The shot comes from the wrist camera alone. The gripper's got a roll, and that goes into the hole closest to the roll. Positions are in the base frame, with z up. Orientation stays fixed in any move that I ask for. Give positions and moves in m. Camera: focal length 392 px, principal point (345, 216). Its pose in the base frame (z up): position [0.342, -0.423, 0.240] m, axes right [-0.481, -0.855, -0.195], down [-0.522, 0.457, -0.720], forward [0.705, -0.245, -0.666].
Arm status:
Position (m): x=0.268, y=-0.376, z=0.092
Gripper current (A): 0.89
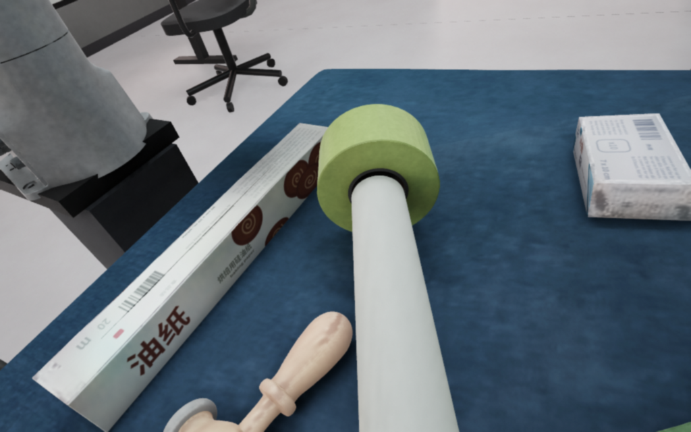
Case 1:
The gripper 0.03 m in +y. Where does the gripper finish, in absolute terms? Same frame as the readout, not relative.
x=0.268, y=-0.346, z=0.092
